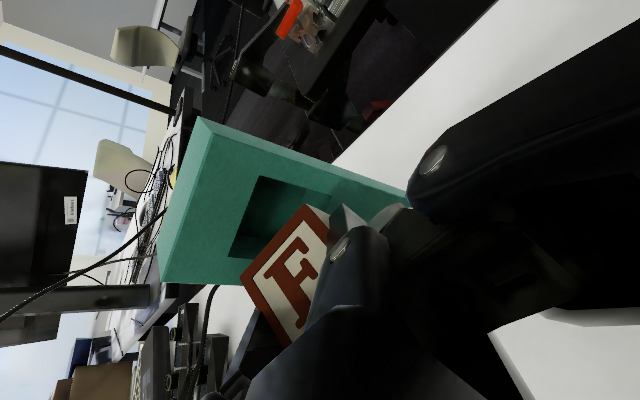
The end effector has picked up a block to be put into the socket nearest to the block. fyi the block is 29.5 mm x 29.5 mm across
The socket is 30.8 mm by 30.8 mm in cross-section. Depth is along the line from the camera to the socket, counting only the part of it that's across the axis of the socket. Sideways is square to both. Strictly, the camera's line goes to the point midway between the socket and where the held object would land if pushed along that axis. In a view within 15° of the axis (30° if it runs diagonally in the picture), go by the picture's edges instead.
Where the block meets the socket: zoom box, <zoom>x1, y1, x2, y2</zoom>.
<zoom>170, 130, 370, 330</zoom>
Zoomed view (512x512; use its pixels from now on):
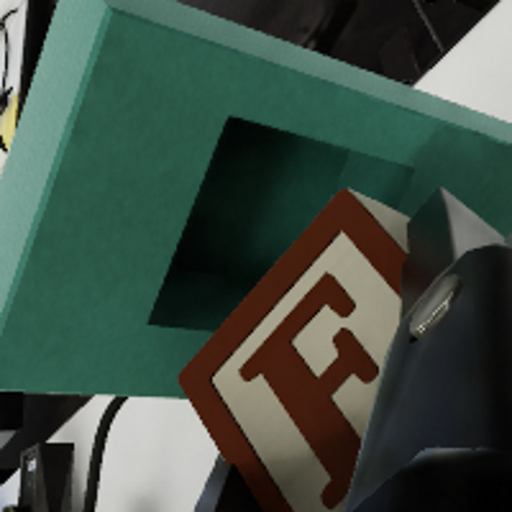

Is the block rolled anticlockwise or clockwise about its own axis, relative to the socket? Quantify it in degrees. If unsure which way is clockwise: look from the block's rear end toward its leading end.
15 deg clockwise

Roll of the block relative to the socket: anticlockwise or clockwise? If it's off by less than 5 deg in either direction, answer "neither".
Clockwise

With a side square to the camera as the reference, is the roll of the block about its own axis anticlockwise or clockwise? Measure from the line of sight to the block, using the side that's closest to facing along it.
Anticlockwise

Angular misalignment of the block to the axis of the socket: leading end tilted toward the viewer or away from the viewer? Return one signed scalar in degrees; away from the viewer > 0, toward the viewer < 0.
-20

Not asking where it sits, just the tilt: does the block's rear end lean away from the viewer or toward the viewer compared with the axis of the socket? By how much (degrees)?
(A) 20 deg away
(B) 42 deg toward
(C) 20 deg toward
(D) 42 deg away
A

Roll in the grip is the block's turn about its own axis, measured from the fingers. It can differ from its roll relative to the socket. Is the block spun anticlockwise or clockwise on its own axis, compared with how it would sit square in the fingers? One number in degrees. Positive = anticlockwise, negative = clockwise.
-2

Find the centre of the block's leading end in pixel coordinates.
(328, 300)

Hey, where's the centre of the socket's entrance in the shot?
(288, 242)

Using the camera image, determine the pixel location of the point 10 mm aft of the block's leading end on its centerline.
(374, 358)

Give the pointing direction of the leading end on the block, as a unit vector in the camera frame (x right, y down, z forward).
[-0.59, -0.62, 0.52]

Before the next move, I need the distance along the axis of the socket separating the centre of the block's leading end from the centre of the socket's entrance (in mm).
14.5

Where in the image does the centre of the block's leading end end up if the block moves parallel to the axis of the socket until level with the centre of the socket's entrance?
(284, 245)

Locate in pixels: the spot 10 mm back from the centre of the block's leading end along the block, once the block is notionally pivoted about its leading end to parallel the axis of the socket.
(364, 345)
